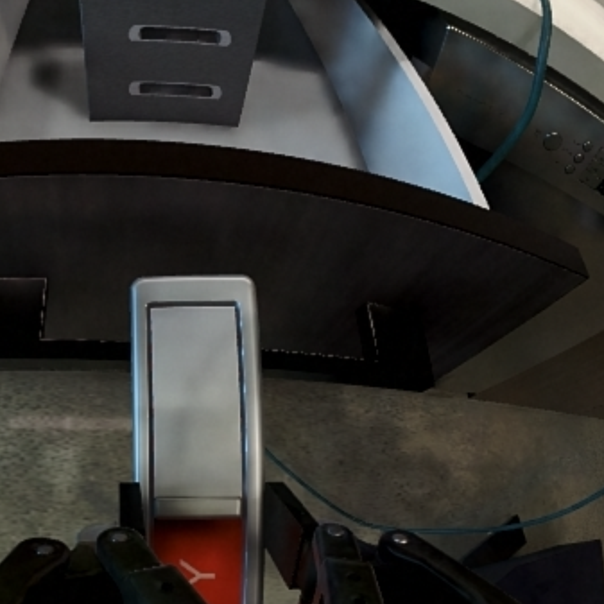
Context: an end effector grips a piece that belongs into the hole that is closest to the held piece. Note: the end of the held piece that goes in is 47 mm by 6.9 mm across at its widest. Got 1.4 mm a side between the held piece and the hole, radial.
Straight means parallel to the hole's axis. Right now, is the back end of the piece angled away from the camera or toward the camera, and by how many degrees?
Away from the camera, 11 degrees

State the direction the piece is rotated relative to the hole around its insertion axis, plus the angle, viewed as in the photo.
counterclockwise, 7°

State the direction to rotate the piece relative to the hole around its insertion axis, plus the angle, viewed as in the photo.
clockwise, 7°

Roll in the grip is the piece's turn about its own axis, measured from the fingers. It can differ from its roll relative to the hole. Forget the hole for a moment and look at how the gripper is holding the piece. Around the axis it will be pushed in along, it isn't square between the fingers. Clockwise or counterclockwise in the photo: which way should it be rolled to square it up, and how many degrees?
clockwise, 9 degrees

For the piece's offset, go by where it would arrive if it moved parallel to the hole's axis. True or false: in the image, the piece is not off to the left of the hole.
False

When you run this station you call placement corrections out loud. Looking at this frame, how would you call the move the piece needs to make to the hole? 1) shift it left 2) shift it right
2

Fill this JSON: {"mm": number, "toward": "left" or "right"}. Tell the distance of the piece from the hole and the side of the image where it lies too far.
{"mm": 7, "toward": "left"}
